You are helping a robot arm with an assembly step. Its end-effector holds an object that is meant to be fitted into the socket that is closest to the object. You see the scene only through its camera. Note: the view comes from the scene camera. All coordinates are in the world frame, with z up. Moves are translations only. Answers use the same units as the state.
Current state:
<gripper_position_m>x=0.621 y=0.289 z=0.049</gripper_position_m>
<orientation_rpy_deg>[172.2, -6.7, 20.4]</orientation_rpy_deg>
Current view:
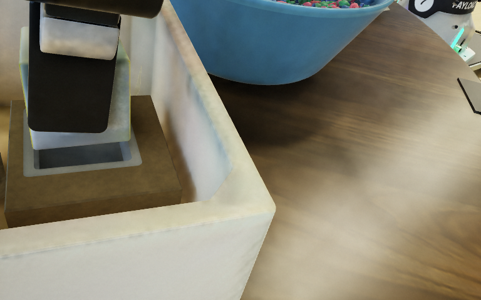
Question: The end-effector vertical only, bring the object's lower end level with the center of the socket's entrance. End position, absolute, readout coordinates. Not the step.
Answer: x=0.621 y=0.289 z=0.044

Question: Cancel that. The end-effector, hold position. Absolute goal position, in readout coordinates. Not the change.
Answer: x=0.621 y=0.289 z=0.049
